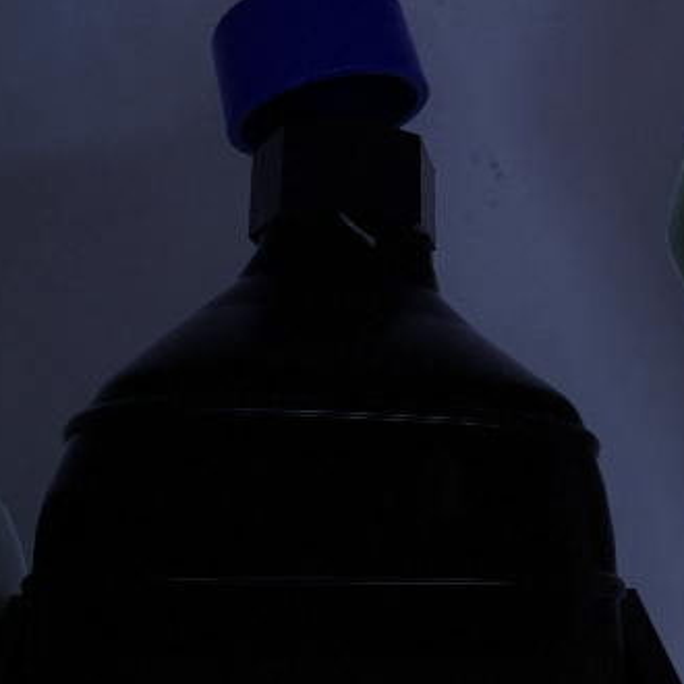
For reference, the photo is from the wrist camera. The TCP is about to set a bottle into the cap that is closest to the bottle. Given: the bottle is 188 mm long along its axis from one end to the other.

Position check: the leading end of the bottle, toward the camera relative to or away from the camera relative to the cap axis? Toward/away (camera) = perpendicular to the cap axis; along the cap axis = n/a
toward
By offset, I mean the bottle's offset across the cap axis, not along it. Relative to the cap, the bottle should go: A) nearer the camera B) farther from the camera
B
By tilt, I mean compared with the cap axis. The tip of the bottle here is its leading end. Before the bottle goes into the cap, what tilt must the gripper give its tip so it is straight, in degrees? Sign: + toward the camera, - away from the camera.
+9°
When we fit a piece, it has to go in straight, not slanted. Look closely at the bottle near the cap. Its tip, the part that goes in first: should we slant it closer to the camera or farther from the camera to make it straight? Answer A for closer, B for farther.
A
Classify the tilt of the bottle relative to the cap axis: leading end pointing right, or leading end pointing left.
right
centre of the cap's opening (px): (330, 118)
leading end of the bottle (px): (345, 160)
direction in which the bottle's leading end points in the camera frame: [-0.01, -0.94, 0.35]
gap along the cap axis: 10 mm
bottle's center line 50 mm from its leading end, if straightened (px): (431, 486)
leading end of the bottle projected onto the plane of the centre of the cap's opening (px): (330, 102)
